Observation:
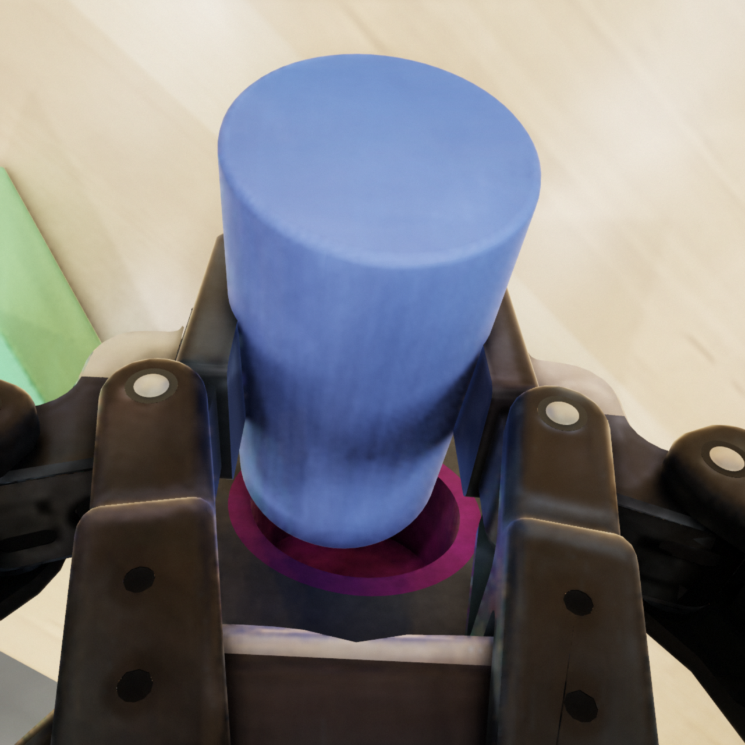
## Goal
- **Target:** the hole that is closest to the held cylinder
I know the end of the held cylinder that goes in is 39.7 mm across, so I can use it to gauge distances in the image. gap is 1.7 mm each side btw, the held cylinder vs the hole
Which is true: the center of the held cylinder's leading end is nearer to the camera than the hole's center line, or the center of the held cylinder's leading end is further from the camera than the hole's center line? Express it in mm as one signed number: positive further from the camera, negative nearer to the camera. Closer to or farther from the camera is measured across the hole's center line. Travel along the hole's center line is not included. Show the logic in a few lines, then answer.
Leading end at (339, 456), hole at (356, 502)
Gap along the axis ≈ 9.3 mm
Pushed straight in, it lands at (335, 494)
Its miss has a component of 5.6 px further from the camera
Scale that way ≈ 2.97 px/mm
Offset = 5.6 / 2.97 = 1.9 mm
Answer: 1.9
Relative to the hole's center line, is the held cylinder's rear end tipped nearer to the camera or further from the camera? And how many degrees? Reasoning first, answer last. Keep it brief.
If it were straight, the held cylinder would be seen about 56° from end-on
It's seen about 30° from end-on
Its rear end leans 56 - 30 = 26° nearer to the camera, so its leading end points further from the camera
Answer: Nearer, 26°
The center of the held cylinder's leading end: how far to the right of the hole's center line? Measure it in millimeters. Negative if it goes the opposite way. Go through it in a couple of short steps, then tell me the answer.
Leading end at (339, 456), hole at (356, 502)
Gap along the axis ≈ 9.3 mm
Pushed straight in, it lands at (335, 494)
Its miss has a component of 21.6 px to the left
Scale that way ≈ 4.86 px/mm
Offset = 21.6 / 4.86 = 4.4 mm
Answer: -4.4
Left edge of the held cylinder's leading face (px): (240, 444)
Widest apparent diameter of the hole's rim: 210 px
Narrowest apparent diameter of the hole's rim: 131 px
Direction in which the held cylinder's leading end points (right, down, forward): [-0.10, 0.59, 0.80]
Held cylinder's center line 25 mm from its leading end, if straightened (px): (351, 344)
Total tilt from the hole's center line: 27°
